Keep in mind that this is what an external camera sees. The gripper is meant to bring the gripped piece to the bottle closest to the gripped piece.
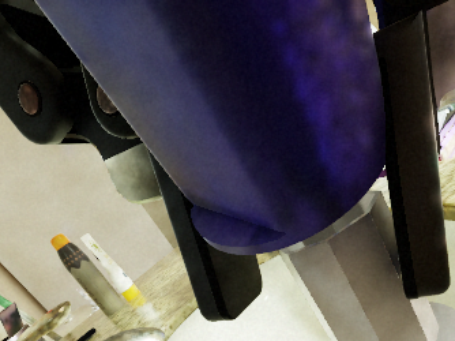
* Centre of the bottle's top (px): (325, 220)
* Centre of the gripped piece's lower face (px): (282, 173)
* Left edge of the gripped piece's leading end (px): (198, 225)
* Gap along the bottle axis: 14.2 mm
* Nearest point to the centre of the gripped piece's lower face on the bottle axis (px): (292, 158)

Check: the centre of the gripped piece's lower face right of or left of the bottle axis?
Left

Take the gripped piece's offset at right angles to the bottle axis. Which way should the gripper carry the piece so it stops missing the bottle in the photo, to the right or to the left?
It should carry it to the right.

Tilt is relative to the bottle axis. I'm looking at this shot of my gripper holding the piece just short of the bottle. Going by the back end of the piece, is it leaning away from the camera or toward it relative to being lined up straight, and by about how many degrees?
Toward the camera, 27°

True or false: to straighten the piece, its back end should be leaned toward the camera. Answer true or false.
false

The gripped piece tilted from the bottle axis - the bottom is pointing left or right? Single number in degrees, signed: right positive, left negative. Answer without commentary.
-2

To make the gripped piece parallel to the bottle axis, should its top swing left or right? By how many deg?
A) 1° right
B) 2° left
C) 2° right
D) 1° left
B

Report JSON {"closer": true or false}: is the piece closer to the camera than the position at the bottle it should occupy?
{"closer": true}

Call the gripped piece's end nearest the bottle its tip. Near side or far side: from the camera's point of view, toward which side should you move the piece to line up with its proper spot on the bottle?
Far side
